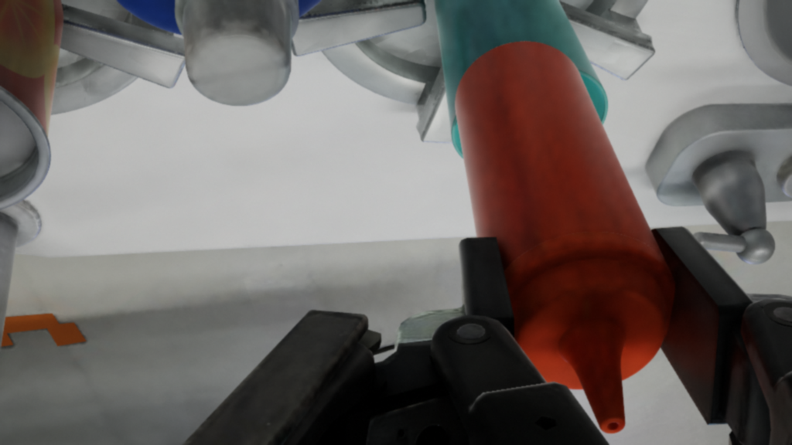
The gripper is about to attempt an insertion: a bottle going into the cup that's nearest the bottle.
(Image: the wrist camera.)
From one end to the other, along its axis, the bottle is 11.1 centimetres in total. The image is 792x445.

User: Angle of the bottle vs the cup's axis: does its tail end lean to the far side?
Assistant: No
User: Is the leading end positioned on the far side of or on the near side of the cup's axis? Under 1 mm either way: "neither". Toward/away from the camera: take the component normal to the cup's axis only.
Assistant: Near side
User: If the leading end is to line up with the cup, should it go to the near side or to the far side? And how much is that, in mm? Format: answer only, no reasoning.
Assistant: Far side, 25.2 mm
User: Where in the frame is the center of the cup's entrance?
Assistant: [529, 123]
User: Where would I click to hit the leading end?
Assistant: [518, 100]
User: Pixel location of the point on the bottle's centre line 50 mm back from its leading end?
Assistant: [552, 208]
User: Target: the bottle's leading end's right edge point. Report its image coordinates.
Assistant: [582, 79]
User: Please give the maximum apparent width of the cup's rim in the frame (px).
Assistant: 154 px
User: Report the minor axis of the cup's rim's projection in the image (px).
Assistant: 95 px
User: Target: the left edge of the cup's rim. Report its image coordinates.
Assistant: [457, 146]
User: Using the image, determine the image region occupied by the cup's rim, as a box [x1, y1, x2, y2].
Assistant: [455, 68, 604, 171]
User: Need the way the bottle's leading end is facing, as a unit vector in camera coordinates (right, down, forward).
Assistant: [-0.03, -0.59, 0.80]
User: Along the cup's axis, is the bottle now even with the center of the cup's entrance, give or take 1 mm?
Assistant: No
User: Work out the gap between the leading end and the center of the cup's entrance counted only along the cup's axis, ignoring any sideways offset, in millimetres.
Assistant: 11.8 mm
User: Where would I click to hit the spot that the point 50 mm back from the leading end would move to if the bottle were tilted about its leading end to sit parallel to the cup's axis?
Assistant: [565, 254]
